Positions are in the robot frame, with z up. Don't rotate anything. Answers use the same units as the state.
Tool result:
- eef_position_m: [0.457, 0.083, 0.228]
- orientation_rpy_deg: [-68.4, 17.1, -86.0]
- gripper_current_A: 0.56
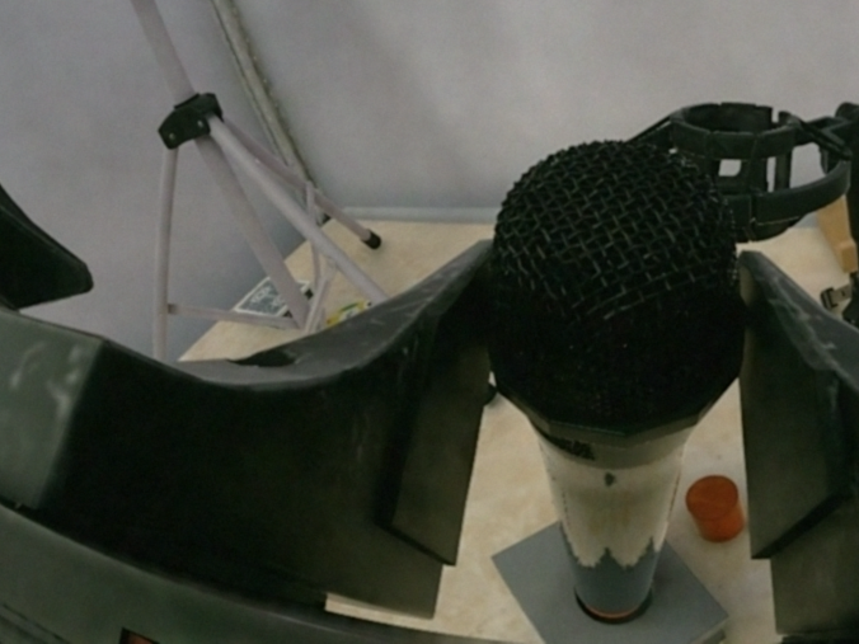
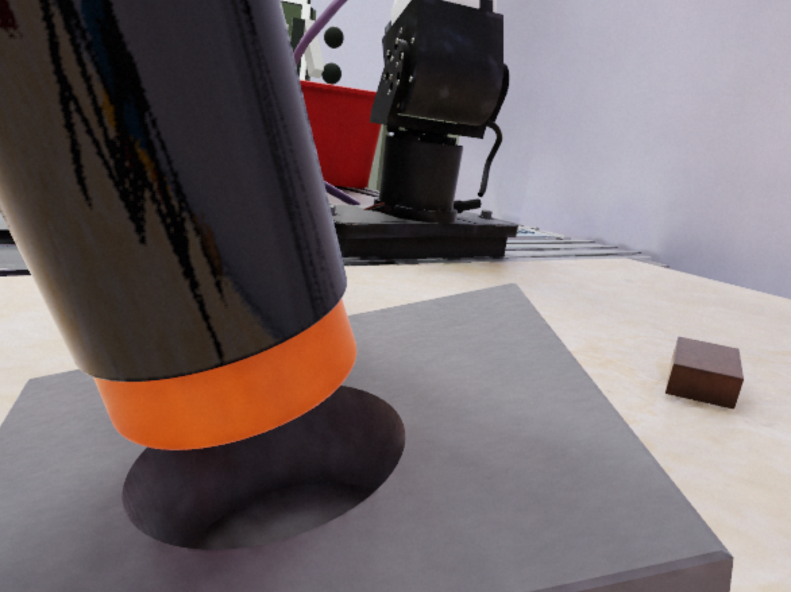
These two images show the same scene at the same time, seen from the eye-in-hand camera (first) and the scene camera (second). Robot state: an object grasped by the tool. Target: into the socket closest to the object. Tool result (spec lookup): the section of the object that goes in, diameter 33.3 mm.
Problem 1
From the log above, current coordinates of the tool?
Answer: [0.457, 0.083, 0.228]
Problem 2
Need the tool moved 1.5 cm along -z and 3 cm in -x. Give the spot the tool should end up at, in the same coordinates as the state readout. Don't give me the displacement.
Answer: [0.427, 0.083, 0.213]
